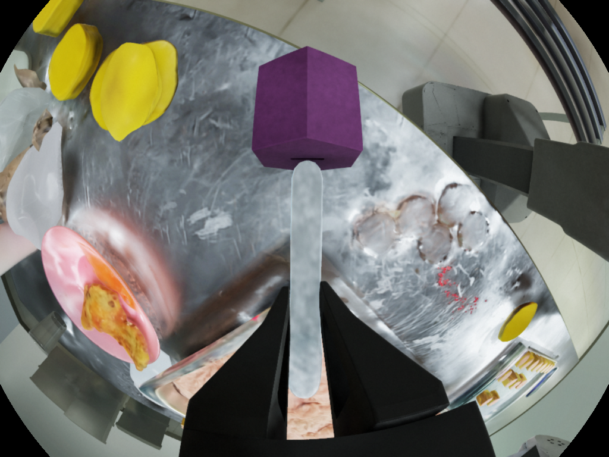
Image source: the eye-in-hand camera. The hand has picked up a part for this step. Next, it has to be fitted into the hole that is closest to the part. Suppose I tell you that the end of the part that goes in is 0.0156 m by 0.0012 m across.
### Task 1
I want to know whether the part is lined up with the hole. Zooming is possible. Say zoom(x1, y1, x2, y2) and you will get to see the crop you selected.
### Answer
zoom(210, 130, 380, 300)
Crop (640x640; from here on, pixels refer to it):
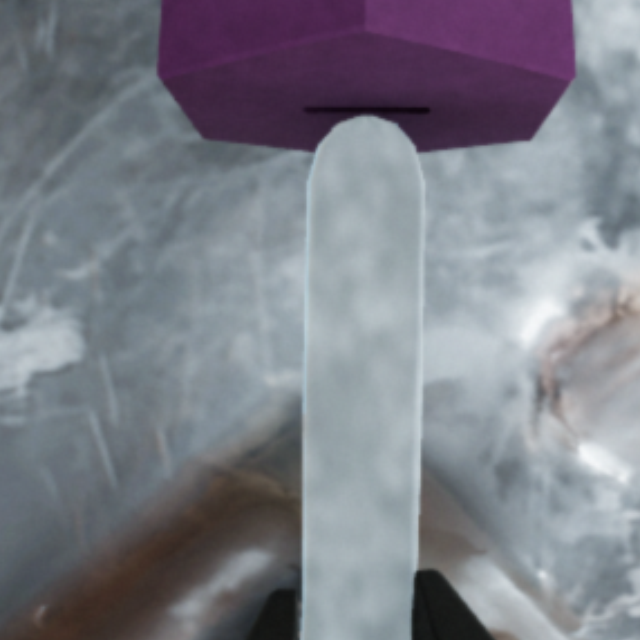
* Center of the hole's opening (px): (366, 109)
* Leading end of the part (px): (366, 117)
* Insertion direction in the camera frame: [0.01, -1.00, 0.00]
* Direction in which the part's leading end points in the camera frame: [0.02, -1.00, 0.01]
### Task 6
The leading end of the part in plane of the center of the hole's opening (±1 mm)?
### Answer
Yes
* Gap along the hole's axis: 0 mm
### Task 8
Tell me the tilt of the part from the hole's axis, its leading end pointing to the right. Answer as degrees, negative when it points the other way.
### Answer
0.6
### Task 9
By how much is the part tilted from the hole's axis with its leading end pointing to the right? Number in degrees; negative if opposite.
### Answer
0.6
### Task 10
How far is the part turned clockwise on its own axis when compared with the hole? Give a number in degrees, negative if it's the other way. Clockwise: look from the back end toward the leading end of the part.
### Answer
-4.7
